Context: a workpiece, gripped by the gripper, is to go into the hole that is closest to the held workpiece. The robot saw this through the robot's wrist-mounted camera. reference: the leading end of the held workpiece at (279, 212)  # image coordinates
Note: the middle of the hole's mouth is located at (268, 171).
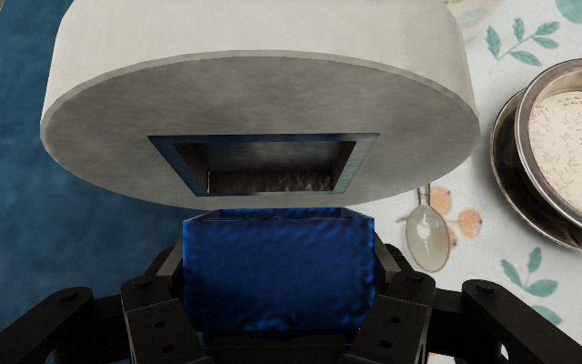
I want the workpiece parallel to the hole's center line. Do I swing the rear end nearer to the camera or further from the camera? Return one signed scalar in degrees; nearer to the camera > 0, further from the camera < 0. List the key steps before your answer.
If it were straight, the workpiece would be seen about 78° from end-on
It's seen about 94° from end-on
Its rear end leans 94 - 78 = 16° further from the camera, so its leading end points nearer to the camera
=> 16
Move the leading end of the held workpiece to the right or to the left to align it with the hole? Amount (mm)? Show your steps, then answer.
Leading end at (279, 212), hole at (268, 171)
Gap along the axis ≈ 18.9 mm
Pushed straight in, it lands at (278, 169)
Its miss has a component of 10.9 px to the right
Scale that way ≈ 2.33 px/mm
Offset = 10.9 / 2.33 = 4.7 mm
=> left, 4.7 mm
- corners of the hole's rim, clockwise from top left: (171, 143), (357, 140), (332, 190), (206, 193)
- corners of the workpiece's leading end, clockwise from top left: (181, 221), (215, 209), (344, 207), (375, 218)
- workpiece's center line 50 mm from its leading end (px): (281, 335)
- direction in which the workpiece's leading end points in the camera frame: [-0.02, -1.00, 0.01]
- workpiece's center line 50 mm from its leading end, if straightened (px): (282, 344)
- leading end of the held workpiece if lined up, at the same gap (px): (268, 214)
